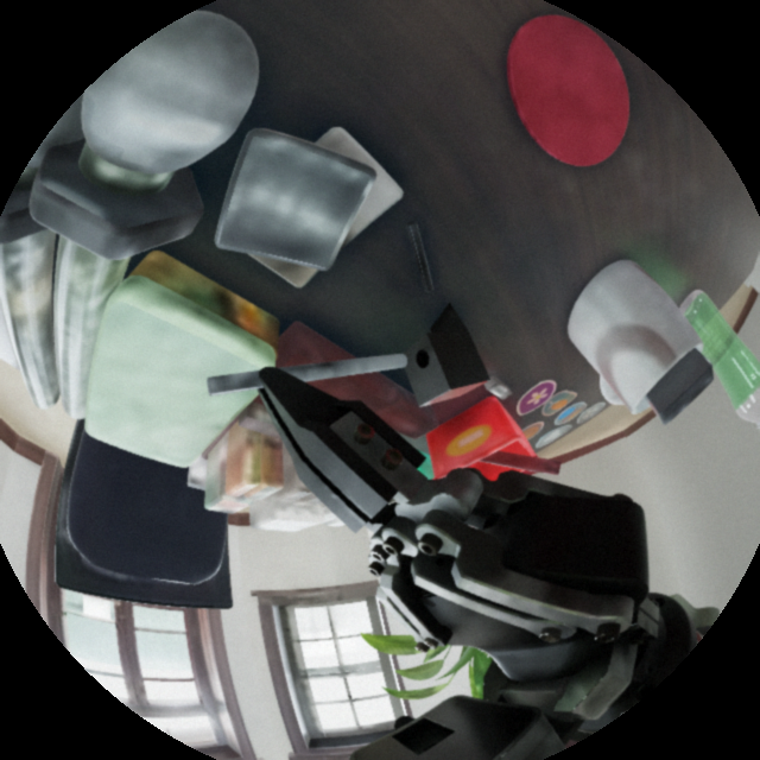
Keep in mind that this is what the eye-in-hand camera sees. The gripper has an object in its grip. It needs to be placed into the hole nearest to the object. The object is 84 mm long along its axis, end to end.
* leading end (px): (403, 360)
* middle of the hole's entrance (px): (422, 359)
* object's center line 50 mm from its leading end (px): (300, 373)
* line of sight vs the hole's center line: 46°
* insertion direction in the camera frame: [0.81, -0.13, 0.57]
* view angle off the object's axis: 50°
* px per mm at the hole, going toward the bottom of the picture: 2.1
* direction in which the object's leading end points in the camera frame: [0.81, -0.13, 0.58]
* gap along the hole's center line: 0.84 cm
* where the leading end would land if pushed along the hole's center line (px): (416, 358)
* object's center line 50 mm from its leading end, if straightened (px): (299, 373)
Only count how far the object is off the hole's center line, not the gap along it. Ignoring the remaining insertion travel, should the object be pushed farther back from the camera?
No.
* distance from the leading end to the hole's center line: 0.39 cm
